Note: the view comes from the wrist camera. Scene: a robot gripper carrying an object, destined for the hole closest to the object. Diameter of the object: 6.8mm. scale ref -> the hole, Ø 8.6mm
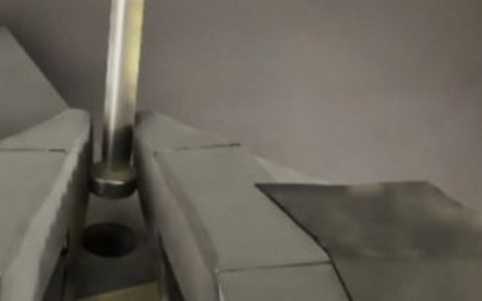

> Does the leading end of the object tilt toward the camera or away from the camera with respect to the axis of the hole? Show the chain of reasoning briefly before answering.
If it were straight, the object would be seen about 56° from end-on
It's seen about 62° from end-on
Its rear end leans 62 - 56 = 6° away from the camera, so its leading end points toward the camera
=> toward
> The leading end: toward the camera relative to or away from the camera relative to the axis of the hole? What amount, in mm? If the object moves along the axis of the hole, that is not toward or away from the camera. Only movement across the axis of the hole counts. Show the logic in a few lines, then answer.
Leading end at (111, 188), hole at (109, 239)
Gap along the axis ≈ 10.5 mm
Pushed straight in, it lands at (107, 250)
Its miss has a component of 11.0 px toward the camera
Scale that way ≈ 4.16 px/mm
Offset = 11.0 / 4.16 = 2.6 mm
=> 2.6 mm toward
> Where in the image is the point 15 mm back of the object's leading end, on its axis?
(118, 88)
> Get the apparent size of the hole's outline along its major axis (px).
60
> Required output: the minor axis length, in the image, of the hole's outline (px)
35
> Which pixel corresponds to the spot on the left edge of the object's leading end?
(86, 187)
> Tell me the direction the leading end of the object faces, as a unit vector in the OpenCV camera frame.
[-0.08, 0.87, 0.48]
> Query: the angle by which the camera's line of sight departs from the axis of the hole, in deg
54
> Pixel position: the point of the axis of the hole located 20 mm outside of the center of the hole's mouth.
(117, 119)
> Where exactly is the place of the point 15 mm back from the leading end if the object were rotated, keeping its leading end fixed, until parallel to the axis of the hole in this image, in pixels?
(118, 93)
